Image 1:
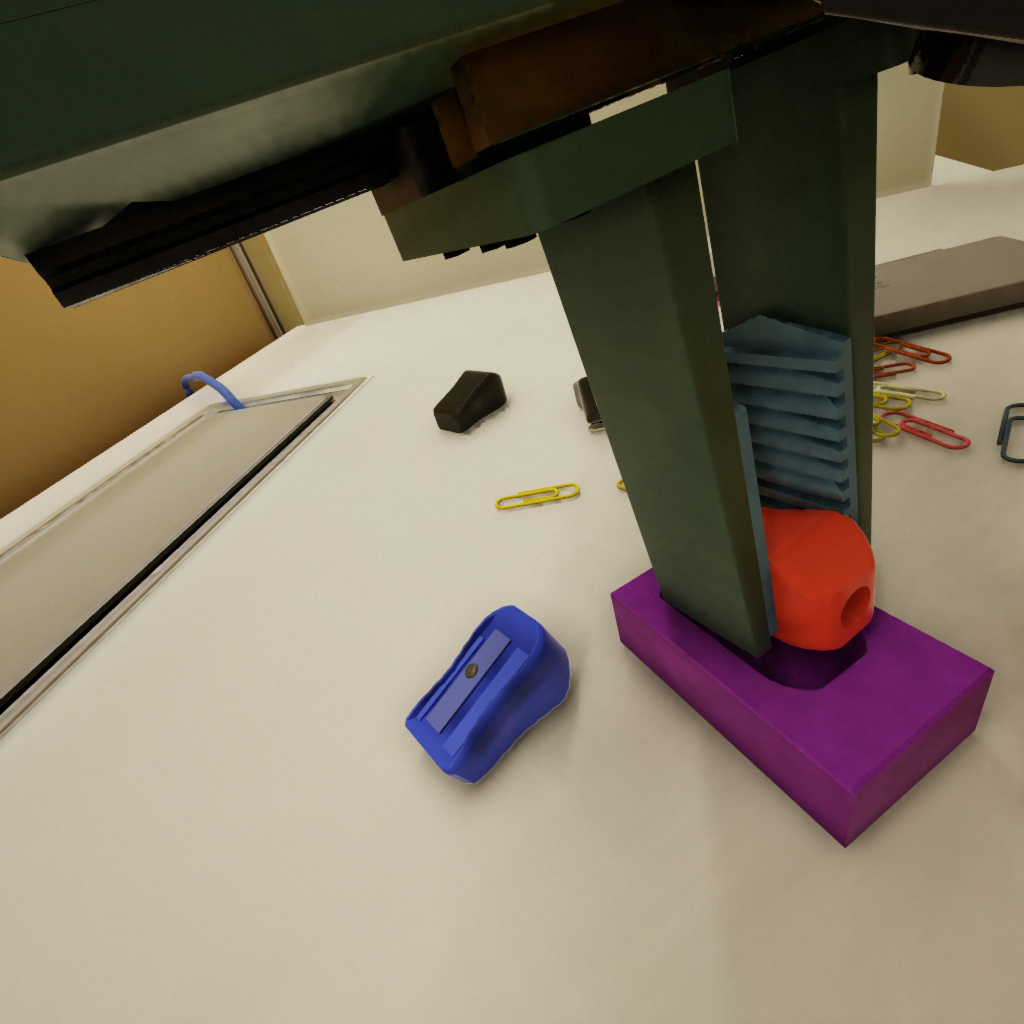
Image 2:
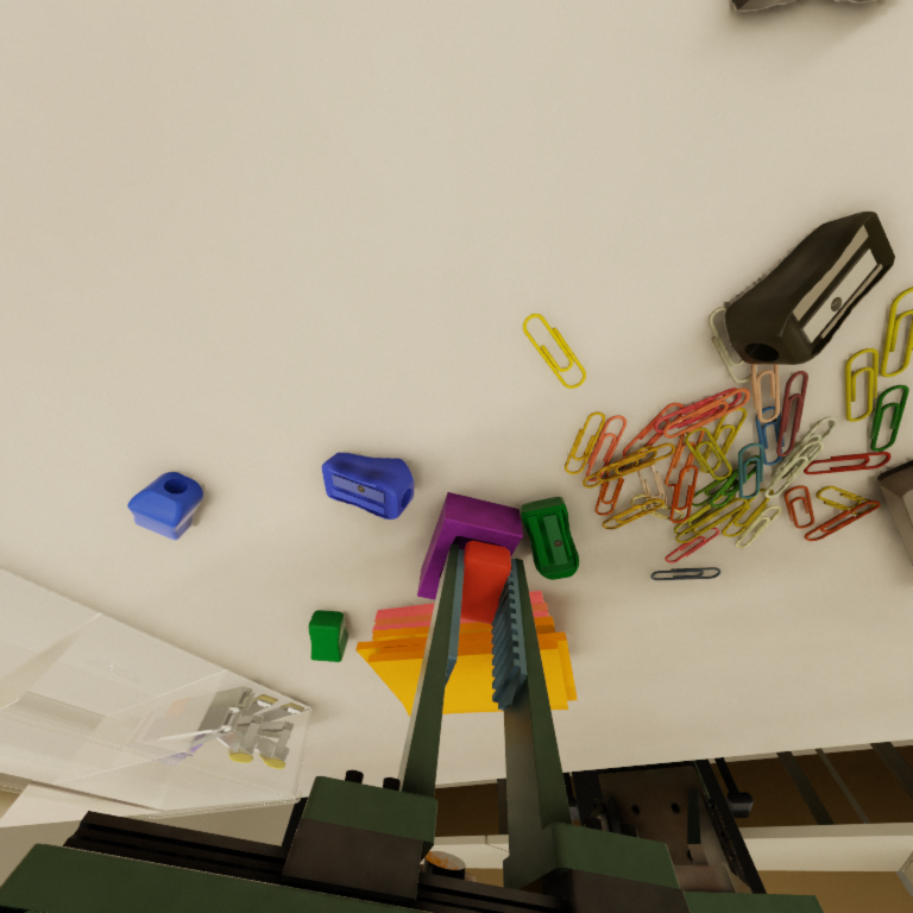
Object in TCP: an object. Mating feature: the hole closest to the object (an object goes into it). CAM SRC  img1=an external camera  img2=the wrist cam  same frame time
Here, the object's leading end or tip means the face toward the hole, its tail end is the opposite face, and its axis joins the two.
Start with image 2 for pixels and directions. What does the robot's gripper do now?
Swing the object's tail end 3° farther from the camera, pivoting on its leading end. Turn it 3° clockwise, as seen from its tail end. Move the object 5.0 mm left. Then push it straight in.
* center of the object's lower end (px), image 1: [770, 591]
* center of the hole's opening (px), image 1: [758, 614]
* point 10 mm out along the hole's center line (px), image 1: [757, 577]
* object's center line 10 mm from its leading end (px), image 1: [766, 553]
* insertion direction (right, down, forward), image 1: [0.25, 0.80, 0.54]
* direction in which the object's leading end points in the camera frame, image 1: [0.31, 0.80, 0.51]
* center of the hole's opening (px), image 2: [467, 566]
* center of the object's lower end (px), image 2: [478, 570]
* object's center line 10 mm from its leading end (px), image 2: [478, 589]
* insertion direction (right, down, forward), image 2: [0.05, -0.57, 0.82]
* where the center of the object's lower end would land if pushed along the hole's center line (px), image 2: [478, 566]
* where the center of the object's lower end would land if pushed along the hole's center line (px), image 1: [770, 599]
